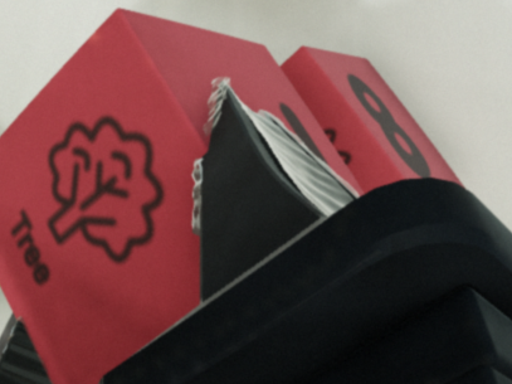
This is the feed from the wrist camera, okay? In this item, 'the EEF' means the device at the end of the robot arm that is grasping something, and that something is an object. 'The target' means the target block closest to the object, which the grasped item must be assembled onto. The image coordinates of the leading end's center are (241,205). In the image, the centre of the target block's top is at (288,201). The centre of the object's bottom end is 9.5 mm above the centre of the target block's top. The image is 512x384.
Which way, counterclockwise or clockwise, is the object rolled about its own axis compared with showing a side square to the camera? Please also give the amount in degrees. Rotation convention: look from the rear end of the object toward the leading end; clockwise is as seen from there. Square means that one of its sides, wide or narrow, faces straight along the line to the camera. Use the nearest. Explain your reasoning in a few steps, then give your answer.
Across its leading end, its midline runs from (185,113) to (301,303)
Square to the camera, that would run from (220,94) to (262,317)
So it's rolled about 24° counterclockwise
So: counterclockwise, 24°
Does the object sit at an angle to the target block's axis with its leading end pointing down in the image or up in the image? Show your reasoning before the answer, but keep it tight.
Leading end at (241,205)
30 mm back along its center line: (161,220)
If it were straight, that would be at (164,229)
The difference has a component of 9.4 px up in the image
At about 5.64 px/mm, that's 9.4 / 5.64 = 1.7 mm
Its rear end leans asin(1.7 / 30) = 3° that way, so its leading end points down in the image
So: down
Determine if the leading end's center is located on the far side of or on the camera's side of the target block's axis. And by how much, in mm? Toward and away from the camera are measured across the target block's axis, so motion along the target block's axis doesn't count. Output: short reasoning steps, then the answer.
Leading end at (241,205), target block at (288,201)
Gap along the axis ≈ 9.5 mm
Pushed straight on, it lands at (260,199)
Its miss has a component of 25.4 px away from the camera
Scale that way ≈ 3.99 px/mm
Offset = 25.4 / 3.99 = 6.4 mm
So: far side, 6.4 mm
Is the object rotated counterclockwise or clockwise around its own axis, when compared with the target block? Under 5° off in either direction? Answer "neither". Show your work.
Across its leading end, its midline runs from (185,113) to (301,303)
Matched to the target block, that would run from (182,116) to (305,301)
So it's rolled about 2° clockwise
So: neither
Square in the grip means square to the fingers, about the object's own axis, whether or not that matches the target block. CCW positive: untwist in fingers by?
+2°
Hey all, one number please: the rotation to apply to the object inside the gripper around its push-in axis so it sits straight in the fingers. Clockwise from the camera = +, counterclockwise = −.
-2°
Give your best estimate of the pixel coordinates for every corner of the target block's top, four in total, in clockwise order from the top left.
(157,178), (301,42), (442,228), (272,346)
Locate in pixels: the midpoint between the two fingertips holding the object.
(153,179)
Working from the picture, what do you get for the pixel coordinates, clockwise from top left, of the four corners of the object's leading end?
(116,175), (264,43), (396,242), (219,354)
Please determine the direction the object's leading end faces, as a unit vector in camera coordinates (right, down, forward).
[0.51, -0.07, 0.85]
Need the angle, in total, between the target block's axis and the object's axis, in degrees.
3°
